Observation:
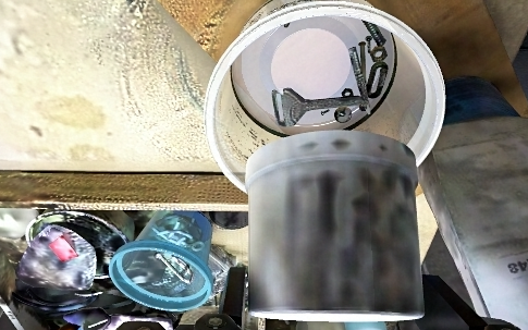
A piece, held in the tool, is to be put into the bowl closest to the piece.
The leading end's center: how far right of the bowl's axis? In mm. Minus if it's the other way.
+0.1

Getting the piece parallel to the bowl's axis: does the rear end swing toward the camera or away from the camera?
toward

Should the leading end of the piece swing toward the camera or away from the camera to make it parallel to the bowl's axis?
away

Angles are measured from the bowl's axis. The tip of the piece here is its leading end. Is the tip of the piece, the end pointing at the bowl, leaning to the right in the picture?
Yes
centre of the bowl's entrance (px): x=320, y=128
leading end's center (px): x=328, y=170
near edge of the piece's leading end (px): x=315, y=131
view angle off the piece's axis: 67°
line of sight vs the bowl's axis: 35°
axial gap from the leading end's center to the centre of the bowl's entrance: 31.6 mm
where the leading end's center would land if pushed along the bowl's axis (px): x=321, y=127
